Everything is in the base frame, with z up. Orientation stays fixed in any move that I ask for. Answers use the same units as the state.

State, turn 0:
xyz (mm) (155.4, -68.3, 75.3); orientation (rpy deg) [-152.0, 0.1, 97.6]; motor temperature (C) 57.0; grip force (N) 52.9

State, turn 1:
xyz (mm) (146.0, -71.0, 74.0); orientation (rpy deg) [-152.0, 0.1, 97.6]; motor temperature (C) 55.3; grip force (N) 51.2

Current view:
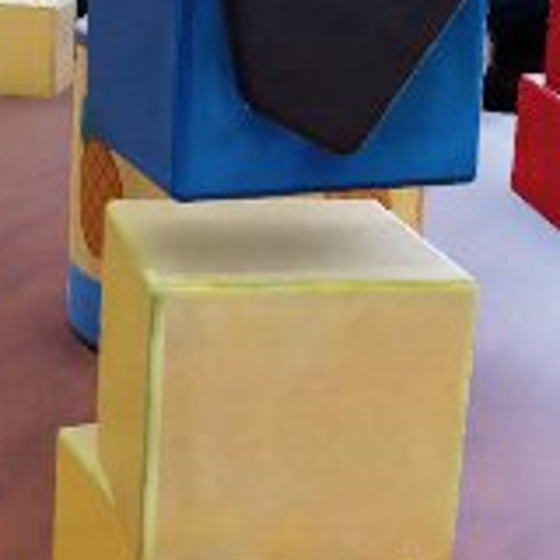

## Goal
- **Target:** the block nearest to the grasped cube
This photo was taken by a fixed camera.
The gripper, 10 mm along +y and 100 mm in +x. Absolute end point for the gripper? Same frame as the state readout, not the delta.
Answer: (246.0, -61.0, 74.0)
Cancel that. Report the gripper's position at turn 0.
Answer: (155.4, -68.3, 75.3)
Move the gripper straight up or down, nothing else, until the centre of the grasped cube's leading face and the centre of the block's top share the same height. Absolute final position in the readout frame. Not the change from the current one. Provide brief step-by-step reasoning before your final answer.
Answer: Now at (146.0, -71.0, 74.0)
Move by (0.0, 0.0, -8.7)
x: 146.0 + 0.0 = 146.0
y: -71.0 + 0.0 = -71.0
z: 74.0 - 8.7 = 65.3
Answer: (146.0, -71.0, 65.3)
